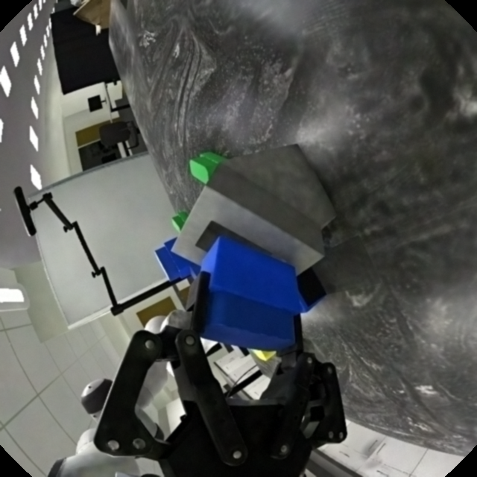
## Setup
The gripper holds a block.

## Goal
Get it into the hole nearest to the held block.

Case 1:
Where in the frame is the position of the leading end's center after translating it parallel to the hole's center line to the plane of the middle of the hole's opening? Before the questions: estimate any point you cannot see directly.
[250, 257]
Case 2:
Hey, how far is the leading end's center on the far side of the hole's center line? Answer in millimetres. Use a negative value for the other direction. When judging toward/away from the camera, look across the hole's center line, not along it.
2.0
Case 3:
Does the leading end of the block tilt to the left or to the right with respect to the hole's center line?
left
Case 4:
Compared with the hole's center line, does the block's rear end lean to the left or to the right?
right
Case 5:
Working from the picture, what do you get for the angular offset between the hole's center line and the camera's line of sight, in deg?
49.2
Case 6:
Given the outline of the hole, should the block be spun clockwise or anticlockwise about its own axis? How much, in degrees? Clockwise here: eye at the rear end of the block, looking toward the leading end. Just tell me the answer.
0.8° clockwise
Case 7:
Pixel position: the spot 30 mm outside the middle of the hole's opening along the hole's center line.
[232, 286]
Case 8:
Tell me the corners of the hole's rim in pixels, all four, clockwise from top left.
[211, 219], [287, 261], [262, 279], [194, 245]
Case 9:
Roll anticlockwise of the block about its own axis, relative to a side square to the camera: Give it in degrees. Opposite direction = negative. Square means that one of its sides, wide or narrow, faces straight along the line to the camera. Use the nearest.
-30.6
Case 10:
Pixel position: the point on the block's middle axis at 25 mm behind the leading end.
[248, 293]
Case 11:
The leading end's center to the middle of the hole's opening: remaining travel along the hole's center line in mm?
6.8 mm
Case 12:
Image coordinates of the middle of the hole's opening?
[240, 253]
